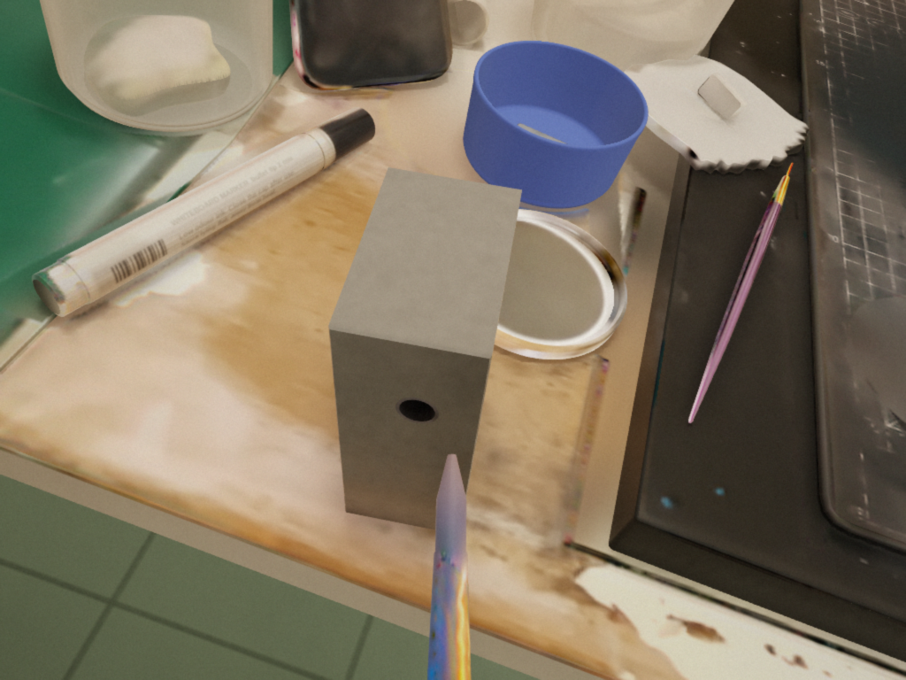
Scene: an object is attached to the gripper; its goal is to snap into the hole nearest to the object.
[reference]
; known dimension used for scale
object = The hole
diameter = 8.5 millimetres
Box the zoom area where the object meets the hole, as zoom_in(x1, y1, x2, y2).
zoom_in(330, 330, 620, 620)
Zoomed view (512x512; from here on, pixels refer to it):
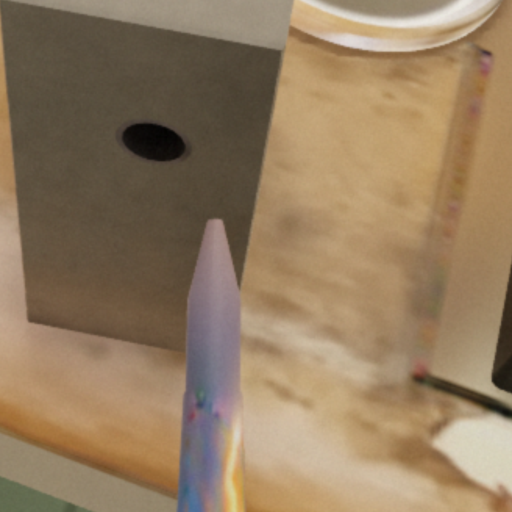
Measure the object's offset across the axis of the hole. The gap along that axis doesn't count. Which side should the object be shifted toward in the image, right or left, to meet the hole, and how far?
Left, 10.0 mm
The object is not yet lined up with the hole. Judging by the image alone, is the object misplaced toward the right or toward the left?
Toward the right
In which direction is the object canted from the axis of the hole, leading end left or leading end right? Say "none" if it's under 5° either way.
Left
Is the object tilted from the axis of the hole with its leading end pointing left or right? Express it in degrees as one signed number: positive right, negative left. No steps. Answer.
-11
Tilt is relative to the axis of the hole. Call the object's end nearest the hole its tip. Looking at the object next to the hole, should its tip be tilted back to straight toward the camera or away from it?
Its tip should be tilted back away from the camera.
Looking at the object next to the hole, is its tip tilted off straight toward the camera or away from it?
Its tip is tilted off toward the camera.
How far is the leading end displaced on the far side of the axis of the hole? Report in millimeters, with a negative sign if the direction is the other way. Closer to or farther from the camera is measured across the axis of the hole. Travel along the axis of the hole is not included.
1.5
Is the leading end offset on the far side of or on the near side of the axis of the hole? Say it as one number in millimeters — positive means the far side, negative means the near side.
1.5
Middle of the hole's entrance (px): (153, 142)
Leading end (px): (215, 220)
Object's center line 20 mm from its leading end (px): (213, 380)
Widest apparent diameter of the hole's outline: 65 px
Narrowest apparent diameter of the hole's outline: 36 px
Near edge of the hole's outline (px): (157, 124)
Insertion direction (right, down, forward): [0.17, -0.75, 0.64]
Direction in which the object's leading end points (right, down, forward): [0.01, -0.90, 0.43]
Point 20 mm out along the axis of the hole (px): (120, 276)
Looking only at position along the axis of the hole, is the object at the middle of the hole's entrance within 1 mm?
No
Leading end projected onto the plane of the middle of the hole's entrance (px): (226, 165)
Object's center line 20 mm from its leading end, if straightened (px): (185, 364)
